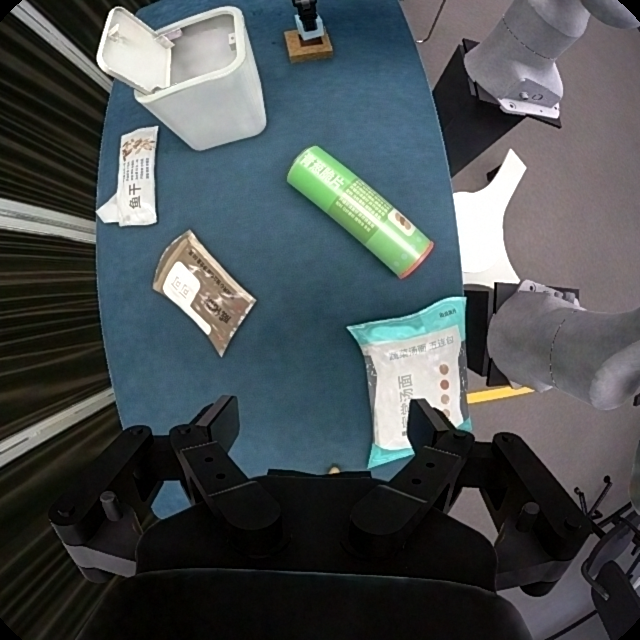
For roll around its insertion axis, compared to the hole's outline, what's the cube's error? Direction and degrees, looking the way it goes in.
Counterclockwise 7°
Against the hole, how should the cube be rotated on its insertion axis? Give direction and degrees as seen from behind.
Clockwise 7°
